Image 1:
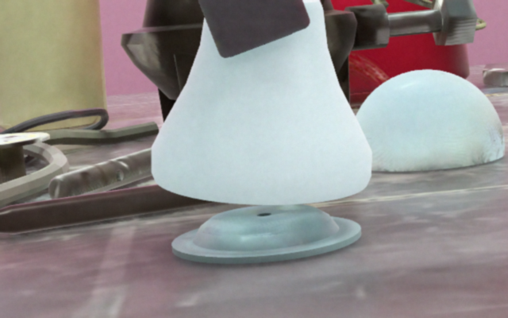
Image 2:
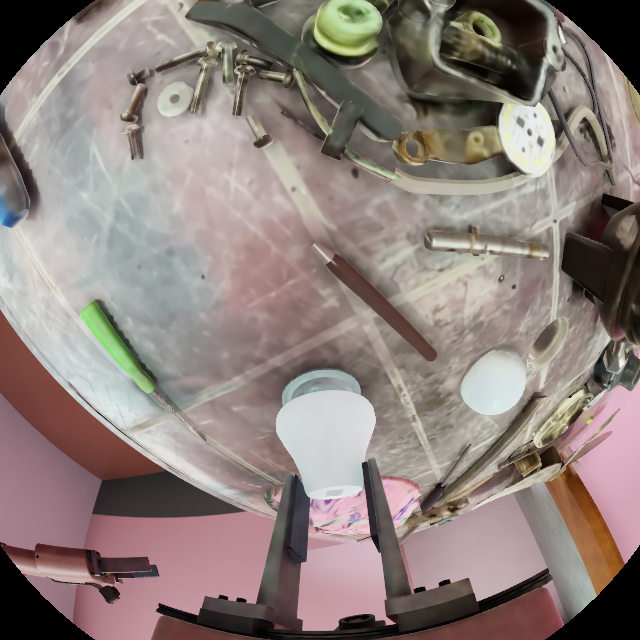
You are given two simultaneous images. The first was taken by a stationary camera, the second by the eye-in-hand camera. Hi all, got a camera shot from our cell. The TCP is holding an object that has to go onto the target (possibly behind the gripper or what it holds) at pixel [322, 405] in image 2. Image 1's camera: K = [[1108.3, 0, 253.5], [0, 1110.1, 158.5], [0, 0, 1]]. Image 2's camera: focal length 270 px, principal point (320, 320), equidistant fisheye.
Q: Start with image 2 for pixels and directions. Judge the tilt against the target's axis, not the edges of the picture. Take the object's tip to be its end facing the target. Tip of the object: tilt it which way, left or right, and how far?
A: 2.1° to the left
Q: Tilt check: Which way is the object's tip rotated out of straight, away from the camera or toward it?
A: The tip is rotated 7.3° toward the camera.
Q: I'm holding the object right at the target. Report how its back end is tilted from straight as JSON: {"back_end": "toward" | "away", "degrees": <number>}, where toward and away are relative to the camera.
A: {"back_end": "away", "degrees": 7.3}
